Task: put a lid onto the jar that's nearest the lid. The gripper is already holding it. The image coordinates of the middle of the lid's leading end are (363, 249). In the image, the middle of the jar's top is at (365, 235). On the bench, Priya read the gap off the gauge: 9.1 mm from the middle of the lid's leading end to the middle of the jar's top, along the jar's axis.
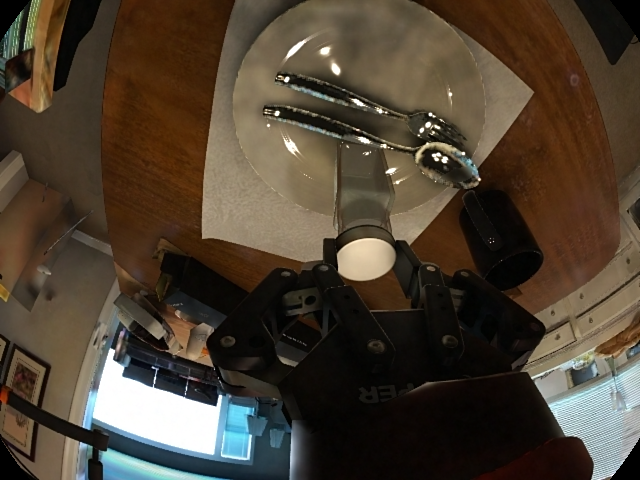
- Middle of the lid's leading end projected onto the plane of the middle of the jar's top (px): (362, 239)
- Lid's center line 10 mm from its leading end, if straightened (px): (364, 261)
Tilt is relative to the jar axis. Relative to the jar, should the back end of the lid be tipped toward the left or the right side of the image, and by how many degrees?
Toward the left side, 5 degrees
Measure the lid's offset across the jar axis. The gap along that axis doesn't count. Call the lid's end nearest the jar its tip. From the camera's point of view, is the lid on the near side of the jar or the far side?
The far side.
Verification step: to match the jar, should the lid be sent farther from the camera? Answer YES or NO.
NO
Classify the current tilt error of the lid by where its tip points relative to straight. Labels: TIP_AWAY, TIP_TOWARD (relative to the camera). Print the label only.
TIP_AWAY
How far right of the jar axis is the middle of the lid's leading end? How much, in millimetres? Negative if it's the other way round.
-2
